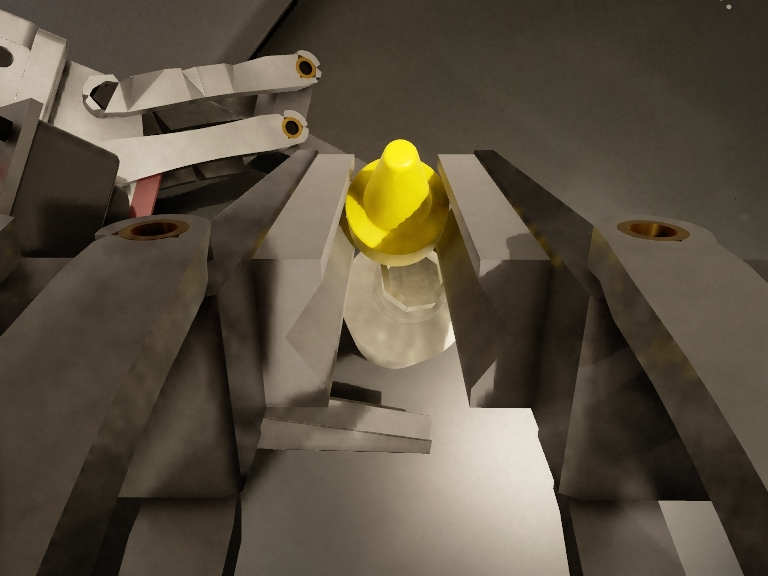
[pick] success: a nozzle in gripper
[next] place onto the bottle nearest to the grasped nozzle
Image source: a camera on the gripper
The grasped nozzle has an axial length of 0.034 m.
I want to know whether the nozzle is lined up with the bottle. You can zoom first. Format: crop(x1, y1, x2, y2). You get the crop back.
crop(230, 100, 490, 360)
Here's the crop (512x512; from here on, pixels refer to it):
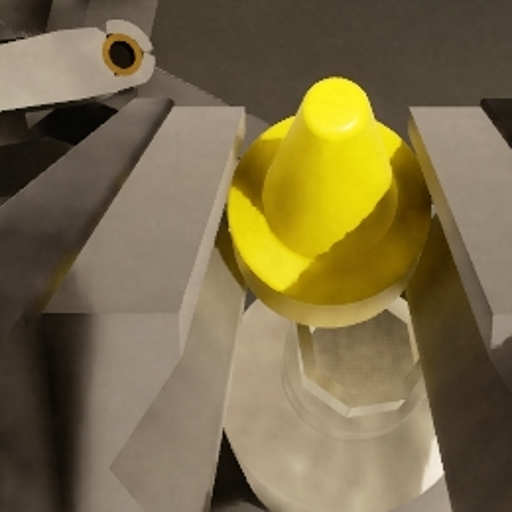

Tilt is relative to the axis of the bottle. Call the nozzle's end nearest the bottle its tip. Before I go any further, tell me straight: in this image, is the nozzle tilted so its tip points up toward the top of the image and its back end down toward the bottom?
No

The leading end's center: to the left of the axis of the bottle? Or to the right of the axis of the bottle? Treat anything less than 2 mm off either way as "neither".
Left

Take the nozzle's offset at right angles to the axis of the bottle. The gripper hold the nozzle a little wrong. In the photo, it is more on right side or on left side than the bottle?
Left side

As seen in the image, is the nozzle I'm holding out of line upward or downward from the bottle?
upward

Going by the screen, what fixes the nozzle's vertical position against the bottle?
Bring it lower

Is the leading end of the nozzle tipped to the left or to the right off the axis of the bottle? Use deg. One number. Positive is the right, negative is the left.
1
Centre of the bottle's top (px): [366, 337]
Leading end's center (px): [327, 238]
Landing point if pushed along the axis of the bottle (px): [326, 242]
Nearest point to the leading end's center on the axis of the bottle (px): [367, 334]
